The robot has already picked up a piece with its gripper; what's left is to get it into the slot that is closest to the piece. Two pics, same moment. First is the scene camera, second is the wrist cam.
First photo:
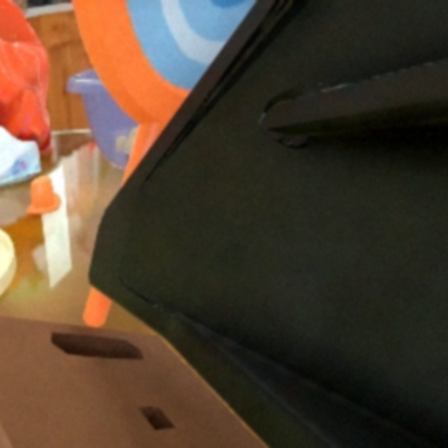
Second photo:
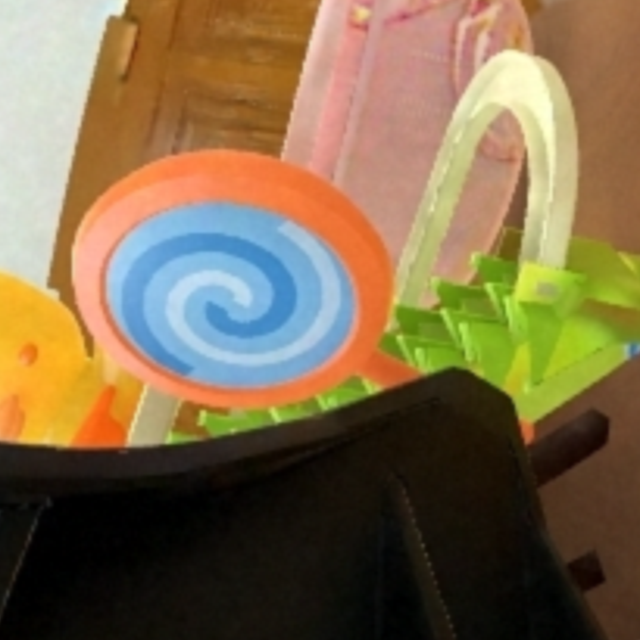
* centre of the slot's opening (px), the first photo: (99, 346)
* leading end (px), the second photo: (528, 437)
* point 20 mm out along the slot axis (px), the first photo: (152, 252)
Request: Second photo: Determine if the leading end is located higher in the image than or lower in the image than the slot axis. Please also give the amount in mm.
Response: 1.8 mm higher
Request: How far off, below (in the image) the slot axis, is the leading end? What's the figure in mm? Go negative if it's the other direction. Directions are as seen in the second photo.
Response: -1.8
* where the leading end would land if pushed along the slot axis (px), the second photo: (536, 440)
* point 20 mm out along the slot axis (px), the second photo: (467, 423)
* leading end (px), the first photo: (91, 325)
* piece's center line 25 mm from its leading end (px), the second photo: (405, 380)
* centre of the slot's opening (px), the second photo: (548, 458)
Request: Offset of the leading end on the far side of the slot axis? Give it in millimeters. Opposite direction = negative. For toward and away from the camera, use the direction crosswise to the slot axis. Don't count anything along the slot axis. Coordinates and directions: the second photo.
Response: 3.7
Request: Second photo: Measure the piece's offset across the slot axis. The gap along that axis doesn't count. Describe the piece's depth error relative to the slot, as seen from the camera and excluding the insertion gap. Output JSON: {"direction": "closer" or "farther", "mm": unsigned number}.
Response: {"direction": "farther", "mm": 3.7}
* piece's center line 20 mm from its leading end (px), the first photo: (124, 220)
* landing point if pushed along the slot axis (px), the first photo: (87, 334)
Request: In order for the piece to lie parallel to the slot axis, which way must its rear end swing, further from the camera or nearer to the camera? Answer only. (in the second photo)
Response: nearer
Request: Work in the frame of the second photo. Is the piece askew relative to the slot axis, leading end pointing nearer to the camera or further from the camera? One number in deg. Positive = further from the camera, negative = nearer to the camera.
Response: -10
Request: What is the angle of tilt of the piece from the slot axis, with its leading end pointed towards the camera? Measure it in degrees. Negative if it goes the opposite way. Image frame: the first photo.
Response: 1
